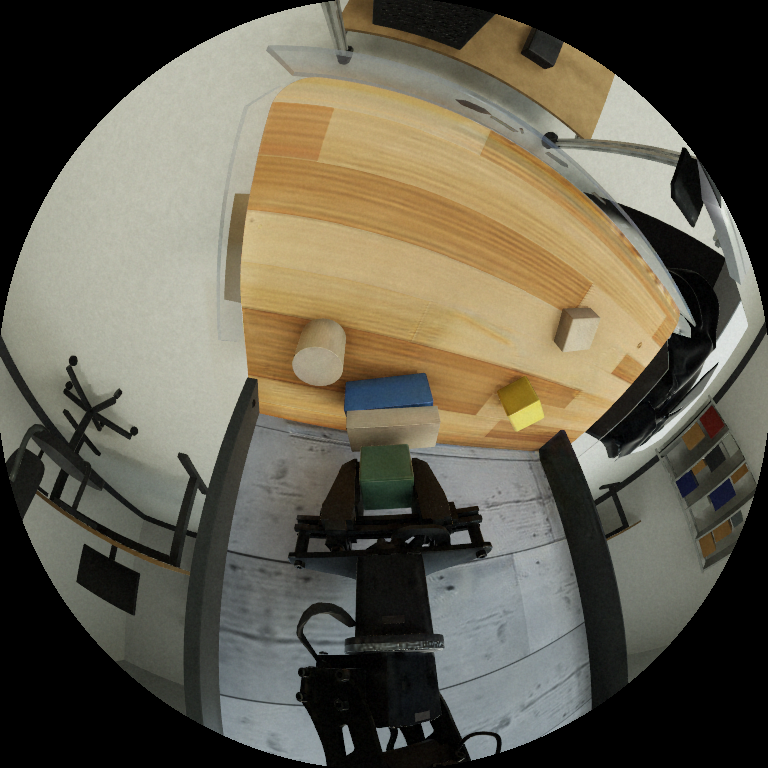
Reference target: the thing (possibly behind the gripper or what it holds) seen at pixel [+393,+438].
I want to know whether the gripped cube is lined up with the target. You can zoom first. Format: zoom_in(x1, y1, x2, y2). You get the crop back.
zoom_in(300, 350, 510, 560)
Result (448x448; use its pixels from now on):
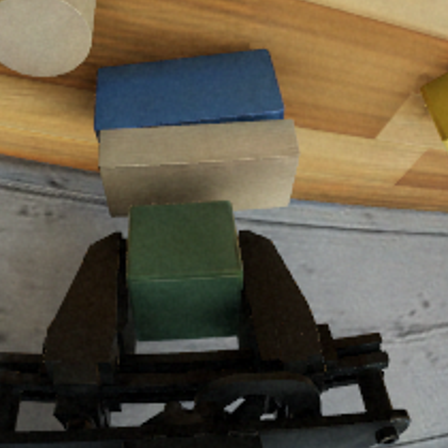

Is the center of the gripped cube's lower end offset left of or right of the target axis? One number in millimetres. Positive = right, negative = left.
-6.7

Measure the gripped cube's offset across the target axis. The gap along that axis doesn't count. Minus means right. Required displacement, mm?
-6.7 mm

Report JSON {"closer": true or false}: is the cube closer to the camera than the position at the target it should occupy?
{"closer": false}

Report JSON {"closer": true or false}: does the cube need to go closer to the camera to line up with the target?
{"closer": true}

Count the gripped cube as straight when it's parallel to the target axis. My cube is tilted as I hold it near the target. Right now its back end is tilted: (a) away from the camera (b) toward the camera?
b
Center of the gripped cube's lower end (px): (182, 236)
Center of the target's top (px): (200, 189)
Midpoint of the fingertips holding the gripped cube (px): (183, 260)
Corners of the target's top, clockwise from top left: (97, 167), (301, 155), (289, 207), (109, 218)
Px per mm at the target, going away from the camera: 1.7
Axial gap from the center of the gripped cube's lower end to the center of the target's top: 12.4 mm
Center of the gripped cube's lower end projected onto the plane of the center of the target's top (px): (180, 203)
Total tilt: 18°
